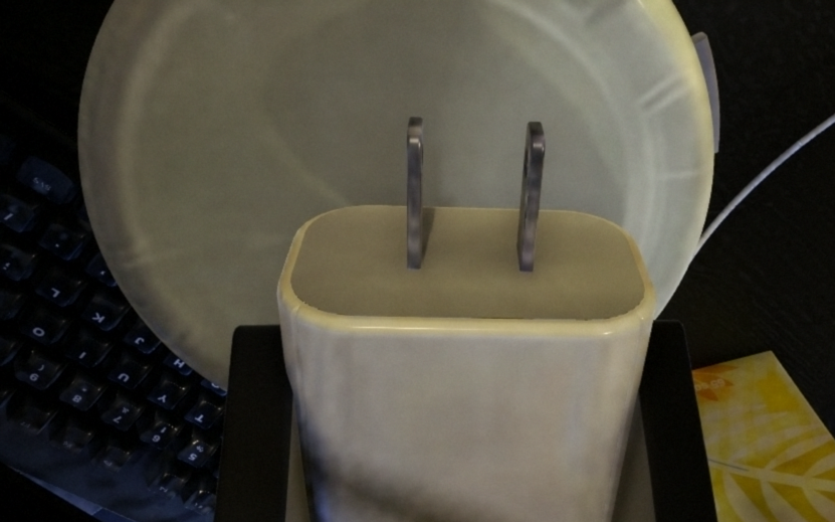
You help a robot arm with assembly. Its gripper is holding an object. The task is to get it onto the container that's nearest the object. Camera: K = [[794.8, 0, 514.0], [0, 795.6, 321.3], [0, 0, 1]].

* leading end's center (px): [463, 335]
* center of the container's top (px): [418, 214]
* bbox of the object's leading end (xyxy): [338, 198, 597, 444]
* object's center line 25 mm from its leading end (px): [465, 457]
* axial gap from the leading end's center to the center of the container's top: 28.1 mm
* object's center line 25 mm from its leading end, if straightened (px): [485, 457]
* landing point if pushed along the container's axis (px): [447, 241]
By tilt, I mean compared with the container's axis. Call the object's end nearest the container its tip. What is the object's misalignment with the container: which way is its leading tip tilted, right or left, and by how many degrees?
Right, 5.3 degrees
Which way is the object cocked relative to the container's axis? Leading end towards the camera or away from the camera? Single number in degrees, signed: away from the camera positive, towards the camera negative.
0.9
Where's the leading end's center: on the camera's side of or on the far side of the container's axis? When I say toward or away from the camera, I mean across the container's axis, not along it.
far side
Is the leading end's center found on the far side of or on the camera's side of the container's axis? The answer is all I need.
far side
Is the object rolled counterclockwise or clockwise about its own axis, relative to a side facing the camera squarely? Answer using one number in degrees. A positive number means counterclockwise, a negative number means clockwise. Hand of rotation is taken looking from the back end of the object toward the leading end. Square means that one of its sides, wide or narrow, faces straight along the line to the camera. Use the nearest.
-2.7
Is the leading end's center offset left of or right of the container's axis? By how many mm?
right, 4.1 mm
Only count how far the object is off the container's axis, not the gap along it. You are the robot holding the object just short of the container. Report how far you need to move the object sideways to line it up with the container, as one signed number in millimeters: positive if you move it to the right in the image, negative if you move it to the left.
-4.1 mm
